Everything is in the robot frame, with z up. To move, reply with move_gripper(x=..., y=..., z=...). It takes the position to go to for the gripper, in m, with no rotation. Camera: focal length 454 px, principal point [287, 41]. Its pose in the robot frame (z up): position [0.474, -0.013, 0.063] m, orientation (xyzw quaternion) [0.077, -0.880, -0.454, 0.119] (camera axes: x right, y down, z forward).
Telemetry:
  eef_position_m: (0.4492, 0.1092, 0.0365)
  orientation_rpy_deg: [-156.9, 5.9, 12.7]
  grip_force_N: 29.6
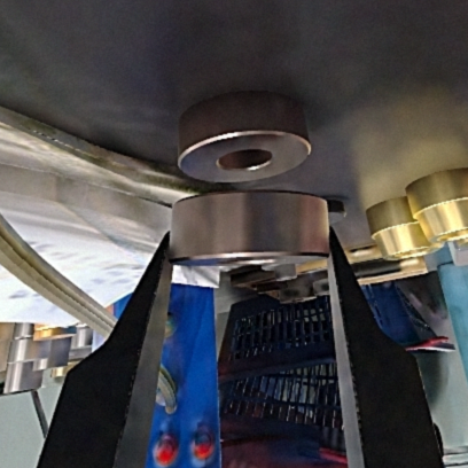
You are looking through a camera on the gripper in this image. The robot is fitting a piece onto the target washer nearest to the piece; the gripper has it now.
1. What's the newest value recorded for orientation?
[-156.9, 5.9, 12.7]
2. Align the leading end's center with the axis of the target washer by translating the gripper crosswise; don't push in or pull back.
move_gripper(x=0.4472, y=0.1200, z=0.0365)
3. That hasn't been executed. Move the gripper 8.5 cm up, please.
move_gripper(x=0.4492, y=0.1092, z=0.1215)
